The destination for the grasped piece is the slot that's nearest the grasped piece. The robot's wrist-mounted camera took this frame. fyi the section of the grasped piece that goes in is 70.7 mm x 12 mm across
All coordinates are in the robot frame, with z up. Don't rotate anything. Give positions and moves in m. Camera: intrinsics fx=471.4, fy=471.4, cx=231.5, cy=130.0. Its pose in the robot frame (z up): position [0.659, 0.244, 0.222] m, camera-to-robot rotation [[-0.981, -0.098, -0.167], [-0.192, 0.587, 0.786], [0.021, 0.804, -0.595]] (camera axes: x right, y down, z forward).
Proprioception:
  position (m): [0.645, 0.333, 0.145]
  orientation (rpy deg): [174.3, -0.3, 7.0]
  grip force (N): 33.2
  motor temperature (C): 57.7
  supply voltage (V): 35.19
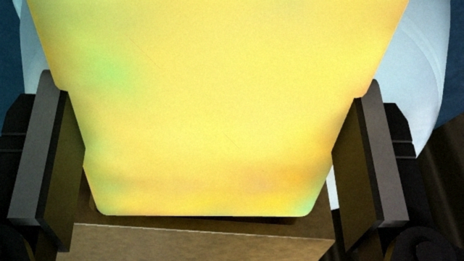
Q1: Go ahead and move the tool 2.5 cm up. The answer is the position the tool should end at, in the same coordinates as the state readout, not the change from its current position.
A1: [0.645, 0.333, 0.170]

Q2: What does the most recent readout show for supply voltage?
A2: 35.19 V
